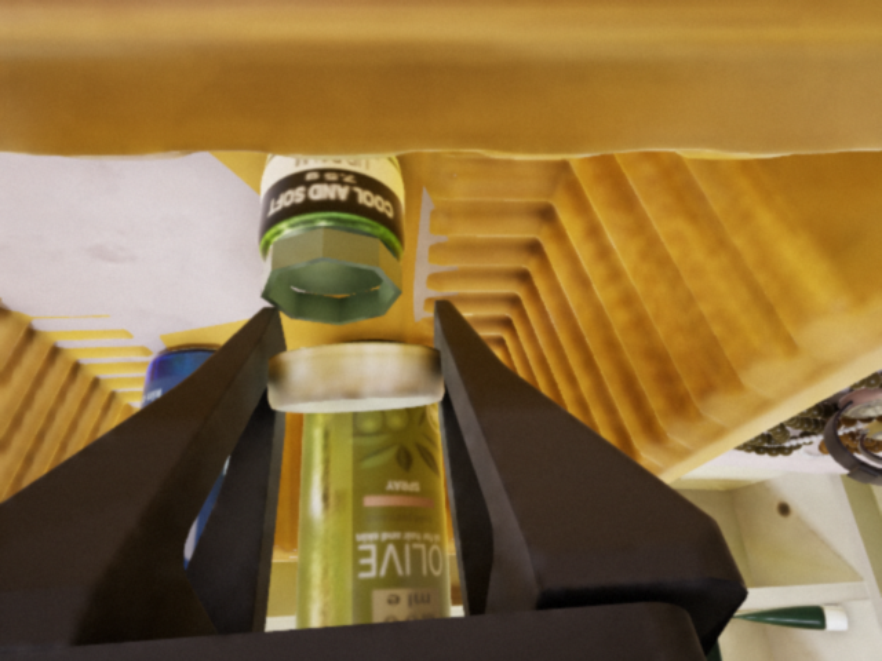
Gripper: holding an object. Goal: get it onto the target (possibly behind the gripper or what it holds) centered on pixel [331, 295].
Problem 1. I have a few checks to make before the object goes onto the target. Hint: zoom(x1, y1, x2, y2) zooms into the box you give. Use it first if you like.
zoom(210, 150, 570, 510)
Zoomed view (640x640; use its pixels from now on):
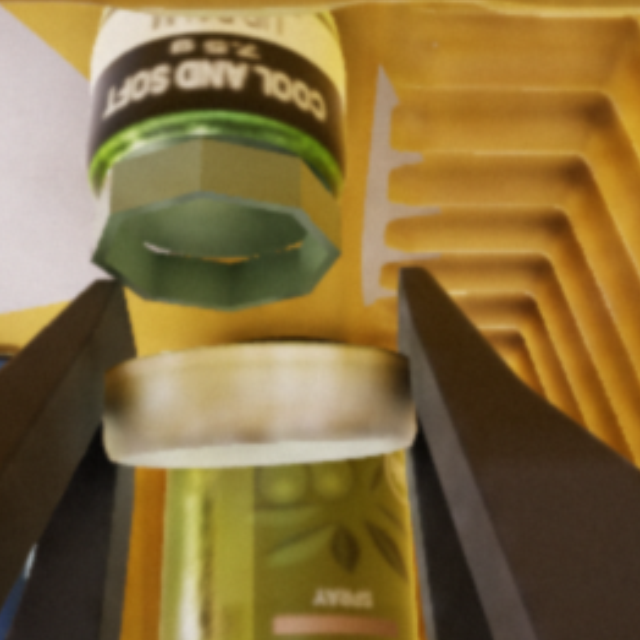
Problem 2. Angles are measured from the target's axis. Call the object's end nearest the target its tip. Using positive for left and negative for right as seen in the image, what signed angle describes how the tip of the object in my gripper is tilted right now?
2°
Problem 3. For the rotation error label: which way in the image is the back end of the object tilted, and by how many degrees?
Right, 2°
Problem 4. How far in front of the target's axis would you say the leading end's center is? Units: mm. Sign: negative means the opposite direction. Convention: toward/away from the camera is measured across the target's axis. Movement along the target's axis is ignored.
0
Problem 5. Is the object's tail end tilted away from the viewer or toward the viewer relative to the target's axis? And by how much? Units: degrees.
14° away
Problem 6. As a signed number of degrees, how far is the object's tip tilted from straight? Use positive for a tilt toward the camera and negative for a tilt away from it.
+14°
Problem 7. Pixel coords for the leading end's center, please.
[260, 369]
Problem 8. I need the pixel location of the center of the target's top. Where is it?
[216, 258]
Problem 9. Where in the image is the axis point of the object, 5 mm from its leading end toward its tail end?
[262, 415]
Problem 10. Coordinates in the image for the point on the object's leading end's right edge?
[412, 363]
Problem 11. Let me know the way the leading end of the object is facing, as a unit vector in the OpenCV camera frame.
[-0.06, -0.98, 0.19]
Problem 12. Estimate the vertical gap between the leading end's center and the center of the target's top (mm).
13
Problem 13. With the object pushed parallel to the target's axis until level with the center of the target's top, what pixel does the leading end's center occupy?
[260, 261]
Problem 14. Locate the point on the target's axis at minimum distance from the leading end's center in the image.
[214, 367]
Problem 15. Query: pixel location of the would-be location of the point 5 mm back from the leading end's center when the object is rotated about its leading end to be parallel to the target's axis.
[260, 413]
